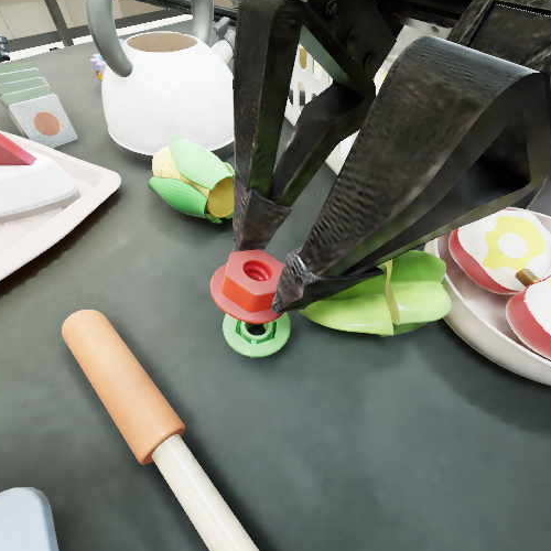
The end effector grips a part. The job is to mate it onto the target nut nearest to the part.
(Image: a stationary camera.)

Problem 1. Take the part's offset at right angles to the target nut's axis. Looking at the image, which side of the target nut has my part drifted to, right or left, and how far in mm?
Left, 3 mm
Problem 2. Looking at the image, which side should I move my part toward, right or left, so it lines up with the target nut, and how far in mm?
Right, 3 mm
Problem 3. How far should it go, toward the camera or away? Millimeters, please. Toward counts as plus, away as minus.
+1 mm
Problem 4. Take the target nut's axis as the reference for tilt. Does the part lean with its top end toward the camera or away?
away
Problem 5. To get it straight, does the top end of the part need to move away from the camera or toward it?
Toward
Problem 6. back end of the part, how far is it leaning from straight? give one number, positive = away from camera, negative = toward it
+8.5°
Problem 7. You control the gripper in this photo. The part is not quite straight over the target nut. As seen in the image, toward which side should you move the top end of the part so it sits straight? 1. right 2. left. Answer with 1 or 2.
2
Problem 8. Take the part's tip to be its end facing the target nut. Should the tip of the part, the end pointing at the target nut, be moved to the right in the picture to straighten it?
Yes
